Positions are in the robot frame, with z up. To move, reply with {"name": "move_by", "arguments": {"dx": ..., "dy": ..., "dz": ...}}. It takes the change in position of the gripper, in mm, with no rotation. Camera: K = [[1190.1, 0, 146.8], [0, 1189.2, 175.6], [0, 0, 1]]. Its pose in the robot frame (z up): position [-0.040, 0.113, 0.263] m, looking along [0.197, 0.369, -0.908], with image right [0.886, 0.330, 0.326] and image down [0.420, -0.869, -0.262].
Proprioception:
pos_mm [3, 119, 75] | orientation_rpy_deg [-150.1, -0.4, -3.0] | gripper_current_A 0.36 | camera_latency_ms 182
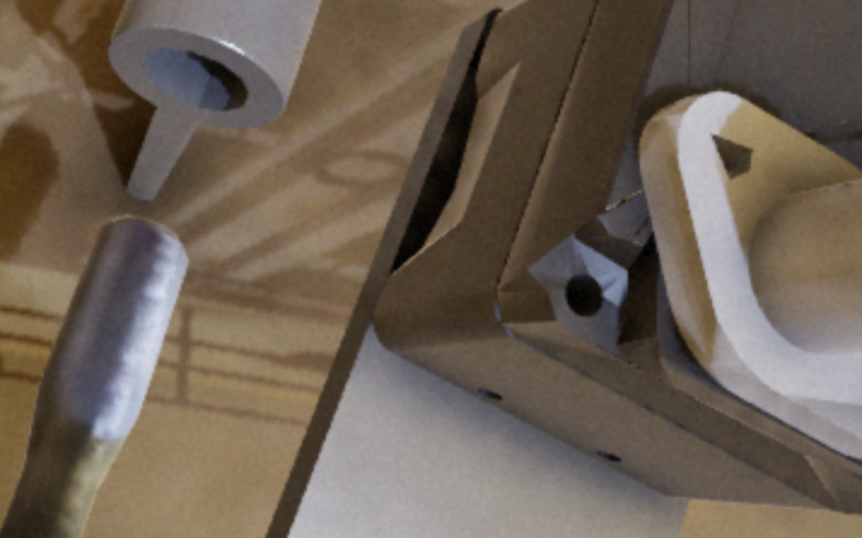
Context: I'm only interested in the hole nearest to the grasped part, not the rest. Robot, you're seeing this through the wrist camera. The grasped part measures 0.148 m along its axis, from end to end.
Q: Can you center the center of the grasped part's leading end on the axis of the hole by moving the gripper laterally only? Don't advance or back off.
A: {"name": "move_by", "arguments": {"dx": -1, "dy": 0, "dz": -3}}
